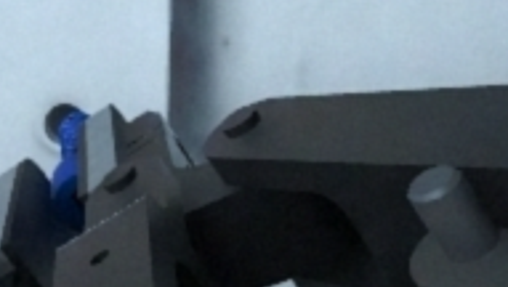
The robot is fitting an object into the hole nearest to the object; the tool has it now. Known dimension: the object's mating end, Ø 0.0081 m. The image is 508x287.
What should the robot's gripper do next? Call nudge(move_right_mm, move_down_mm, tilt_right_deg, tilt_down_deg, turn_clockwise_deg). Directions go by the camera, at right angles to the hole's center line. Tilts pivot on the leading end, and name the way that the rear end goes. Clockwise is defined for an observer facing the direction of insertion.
nudge(-3.4, 0.1, -5, -22, 0)
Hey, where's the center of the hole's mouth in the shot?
(65, 124)
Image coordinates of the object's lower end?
(79, 130)
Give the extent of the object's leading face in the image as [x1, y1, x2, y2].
[59, 112, 100, 148]
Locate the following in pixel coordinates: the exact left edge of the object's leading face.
(59, 131)
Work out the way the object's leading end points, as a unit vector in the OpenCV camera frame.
[-0.02, -0.43, 0.90]
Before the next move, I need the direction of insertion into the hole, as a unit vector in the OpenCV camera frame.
[0.06, -0.05, 1.00]
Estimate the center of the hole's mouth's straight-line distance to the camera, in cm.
21.9 cm
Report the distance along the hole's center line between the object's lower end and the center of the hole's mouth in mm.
Can't tell exactly when looking along the axis: probably 0 to 21 mm. A look from the side would help.
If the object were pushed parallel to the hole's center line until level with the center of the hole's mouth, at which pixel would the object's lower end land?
(81, 124)
